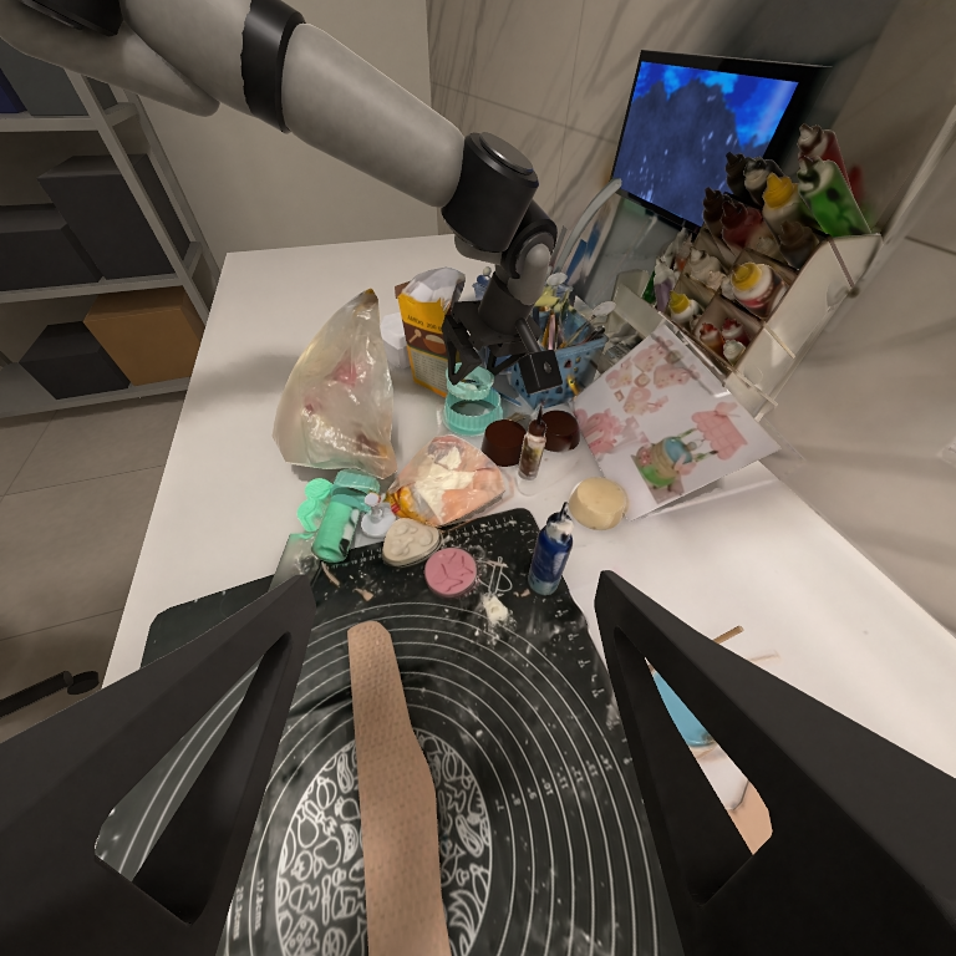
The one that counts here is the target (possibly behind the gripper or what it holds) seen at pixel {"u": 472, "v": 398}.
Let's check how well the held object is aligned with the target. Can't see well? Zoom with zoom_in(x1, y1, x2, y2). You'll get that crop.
zoom_in(400, 340, 530, 470)
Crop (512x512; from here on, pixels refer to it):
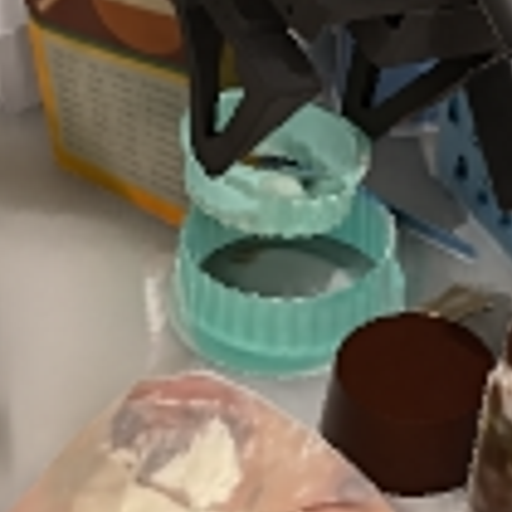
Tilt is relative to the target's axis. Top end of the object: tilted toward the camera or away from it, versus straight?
Away
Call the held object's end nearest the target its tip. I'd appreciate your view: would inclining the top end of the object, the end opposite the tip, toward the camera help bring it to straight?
Yes
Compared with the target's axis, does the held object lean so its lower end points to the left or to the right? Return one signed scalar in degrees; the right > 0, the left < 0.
-8
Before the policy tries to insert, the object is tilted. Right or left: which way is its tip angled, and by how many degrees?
Left, 8 degrees
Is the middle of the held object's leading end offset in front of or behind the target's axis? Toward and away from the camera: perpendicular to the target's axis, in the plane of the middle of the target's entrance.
behind
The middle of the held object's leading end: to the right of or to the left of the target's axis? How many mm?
left, 7.2 mm
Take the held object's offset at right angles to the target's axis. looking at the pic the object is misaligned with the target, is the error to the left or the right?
to the left
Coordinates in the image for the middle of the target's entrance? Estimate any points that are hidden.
[287, 230]
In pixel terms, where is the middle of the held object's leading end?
[268, 193]
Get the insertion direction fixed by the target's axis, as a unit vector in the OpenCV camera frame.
[-0.02, 0.65, 0.76]
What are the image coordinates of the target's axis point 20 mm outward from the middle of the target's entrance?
[287, 185]
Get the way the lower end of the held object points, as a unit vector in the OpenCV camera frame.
[-0.16, 0.74, 0.66]
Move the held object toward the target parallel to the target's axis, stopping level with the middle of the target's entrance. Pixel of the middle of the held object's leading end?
[268, 213]
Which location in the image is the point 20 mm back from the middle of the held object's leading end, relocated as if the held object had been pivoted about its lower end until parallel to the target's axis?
[268, 147]
